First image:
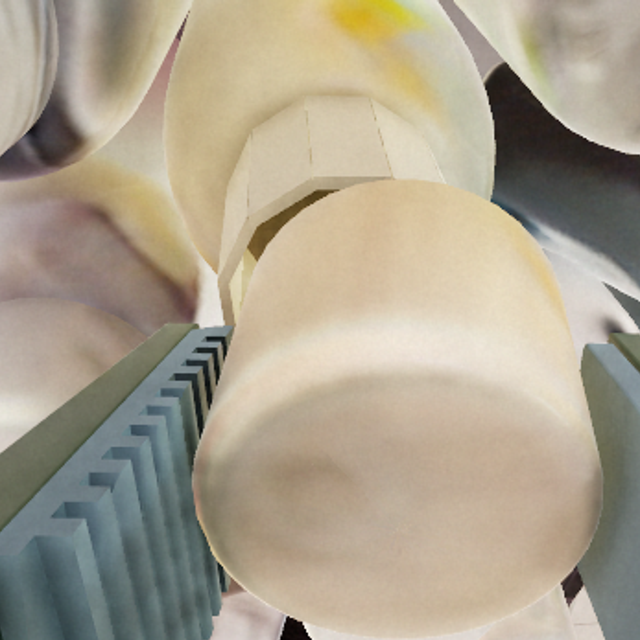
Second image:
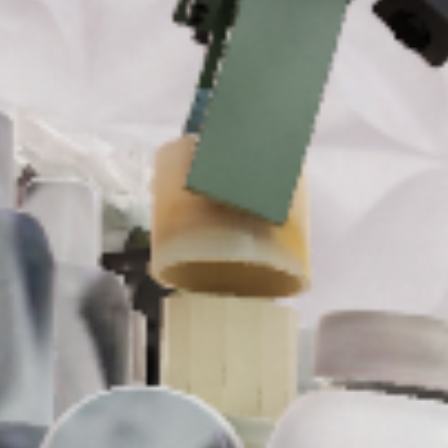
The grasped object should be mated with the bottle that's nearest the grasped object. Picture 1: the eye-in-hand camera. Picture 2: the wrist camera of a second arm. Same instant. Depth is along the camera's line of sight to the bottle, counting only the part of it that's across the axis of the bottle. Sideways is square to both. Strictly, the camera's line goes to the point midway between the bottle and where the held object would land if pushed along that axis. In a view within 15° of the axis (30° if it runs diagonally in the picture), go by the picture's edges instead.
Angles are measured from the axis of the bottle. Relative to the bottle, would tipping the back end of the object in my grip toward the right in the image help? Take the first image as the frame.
Yes
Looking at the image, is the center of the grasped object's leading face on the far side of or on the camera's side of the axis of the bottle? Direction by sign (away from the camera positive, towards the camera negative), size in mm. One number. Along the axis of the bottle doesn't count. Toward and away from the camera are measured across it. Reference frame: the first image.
2.3
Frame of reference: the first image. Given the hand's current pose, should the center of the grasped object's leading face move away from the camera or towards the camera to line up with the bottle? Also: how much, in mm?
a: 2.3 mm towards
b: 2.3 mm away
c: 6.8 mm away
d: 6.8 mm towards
a
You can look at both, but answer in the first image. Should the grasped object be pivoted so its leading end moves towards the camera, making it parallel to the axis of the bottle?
yes
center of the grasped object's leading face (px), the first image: [405, 342]
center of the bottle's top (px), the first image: [355, 312]
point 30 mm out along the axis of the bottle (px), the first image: [378, 468]
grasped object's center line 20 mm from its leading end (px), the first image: [405, 445]
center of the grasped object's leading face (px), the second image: [231, 280]
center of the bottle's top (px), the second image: [231, 304]
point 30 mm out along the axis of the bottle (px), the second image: [232, 188]
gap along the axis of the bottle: 5.4 mm
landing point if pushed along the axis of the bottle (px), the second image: [230, 301]
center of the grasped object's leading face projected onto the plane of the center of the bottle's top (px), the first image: [400, 320]
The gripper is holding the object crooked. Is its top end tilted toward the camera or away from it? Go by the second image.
away
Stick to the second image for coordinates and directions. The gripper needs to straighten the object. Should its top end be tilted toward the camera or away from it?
toward
